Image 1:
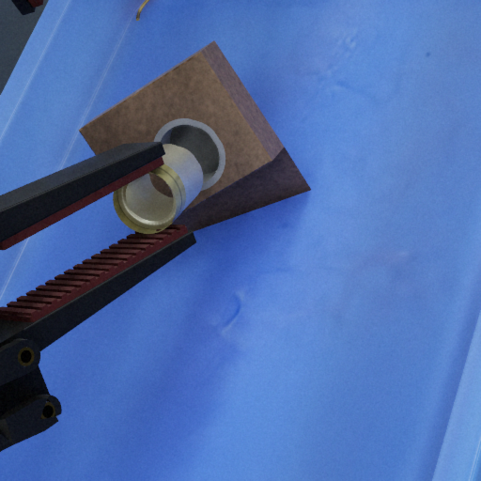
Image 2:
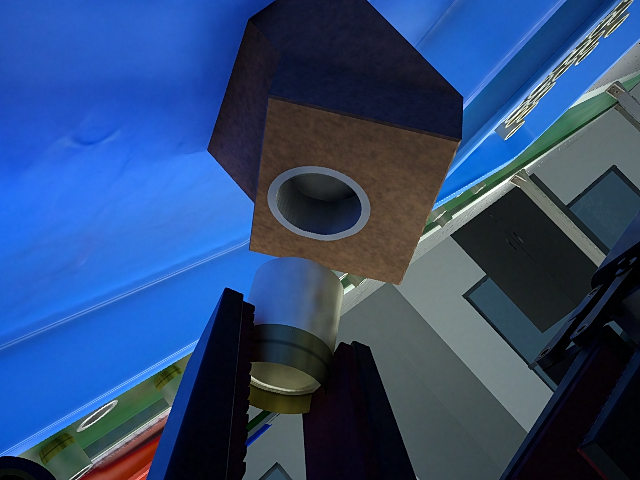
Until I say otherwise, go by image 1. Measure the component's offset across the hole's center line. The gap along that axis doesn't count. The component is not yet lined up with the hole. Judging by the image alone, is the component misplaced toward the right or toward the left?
Toward the right
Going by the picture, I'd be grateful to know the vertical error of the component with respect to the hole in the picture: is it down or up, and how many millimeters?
Up, 1.6 mm
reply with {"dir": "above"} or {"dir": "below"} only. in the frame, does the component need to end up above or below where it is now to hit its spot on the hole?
{"dir": "below"}
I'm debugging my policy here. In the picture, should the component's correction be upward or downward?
Downward
